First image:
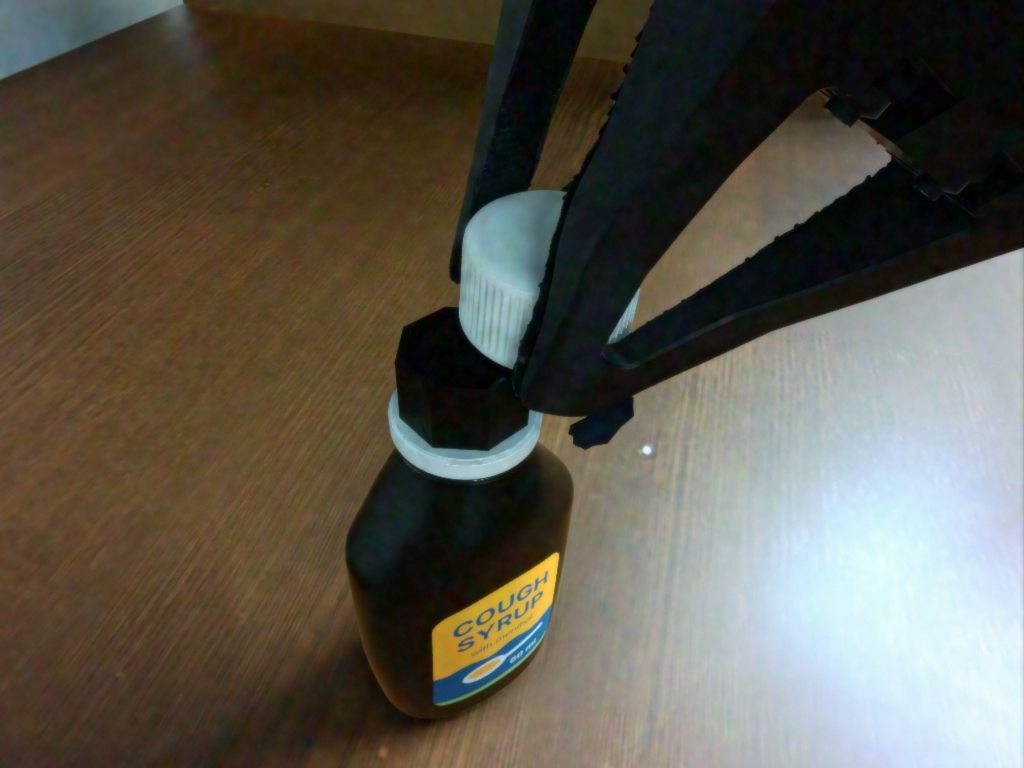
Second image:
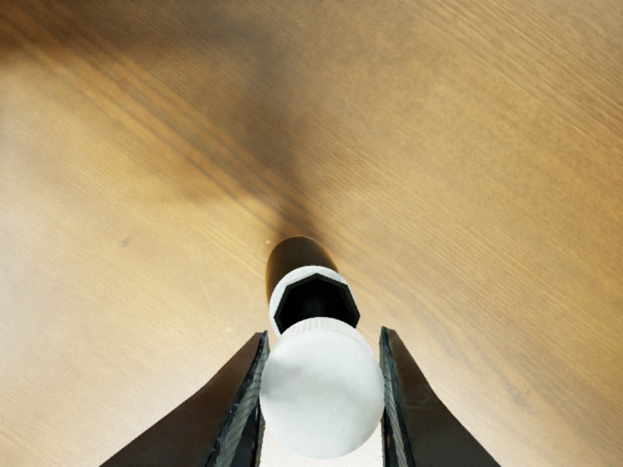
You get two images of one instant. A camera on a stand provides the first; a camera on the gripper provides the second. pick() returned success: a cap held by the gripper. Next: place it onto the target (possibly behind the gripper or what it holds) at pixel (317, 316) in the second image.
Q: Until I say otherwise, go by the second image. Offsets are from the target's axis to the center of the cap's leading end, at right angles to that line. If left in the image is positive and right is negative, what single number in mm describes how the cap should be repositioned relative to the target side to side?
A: +0.7 mm
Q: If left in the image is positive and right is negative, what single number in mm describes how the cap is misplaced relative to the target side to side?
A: -0.7 mm
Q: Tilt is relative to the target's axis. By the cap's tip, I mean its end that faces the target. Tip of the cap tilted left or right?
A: Right
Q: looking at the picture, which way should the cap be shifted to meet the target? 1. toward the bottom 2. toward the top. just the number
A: 2
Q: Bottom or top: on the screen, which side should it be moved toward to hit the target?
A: top
